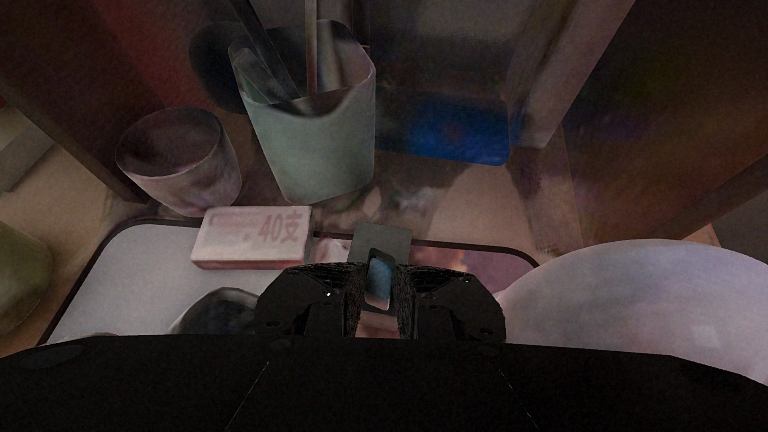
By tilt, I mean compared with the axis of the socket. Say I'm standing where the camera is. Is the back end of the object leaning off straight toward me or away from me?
Away
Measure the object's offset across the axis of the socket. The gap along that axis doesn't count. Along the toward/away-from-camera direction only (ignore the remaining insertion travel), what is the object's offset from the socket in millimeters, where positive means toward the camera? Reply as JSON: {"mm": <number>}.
{"mm": 14.1}
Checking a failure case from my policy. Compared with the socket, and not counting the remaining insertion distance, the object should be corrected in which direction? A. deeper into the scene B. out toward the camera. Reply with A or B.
A
